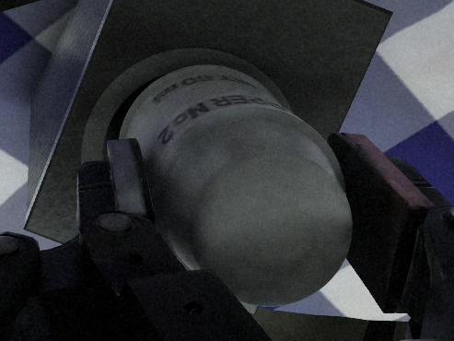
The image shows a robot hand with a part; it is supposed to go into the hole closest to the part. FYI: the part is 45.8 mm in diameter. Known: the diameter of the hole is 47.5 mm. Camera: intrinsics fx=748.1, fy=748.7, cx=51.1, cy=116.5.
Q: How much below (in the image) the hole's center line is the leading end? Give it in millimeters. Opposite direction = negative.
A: -2.3
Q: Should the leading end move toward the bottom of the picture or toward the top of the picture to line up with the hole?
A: down
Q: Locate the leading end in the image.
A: (203, 150)
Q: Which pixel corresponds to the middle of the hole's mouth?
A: (190, 157)
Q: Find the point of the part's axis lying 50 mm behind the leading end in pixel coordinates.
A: (247, 202)
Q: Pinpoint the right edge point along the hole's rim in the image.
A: (279, 158)
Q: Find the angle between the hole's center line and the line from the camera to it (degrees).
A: 15 degrees
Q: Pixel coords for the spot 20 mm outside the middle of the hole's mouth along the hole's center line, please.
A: (203, 175)
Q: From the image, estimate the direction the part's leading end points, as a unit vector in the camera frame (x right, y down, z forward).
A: [0.02, -0.17, 0.99]
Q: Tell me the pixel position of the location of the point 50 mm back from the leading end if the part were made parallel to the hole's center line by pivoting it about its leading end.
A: (246, 201)
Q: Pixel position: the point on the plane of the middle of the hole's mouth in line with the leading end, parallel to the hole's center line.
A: (202, 149)
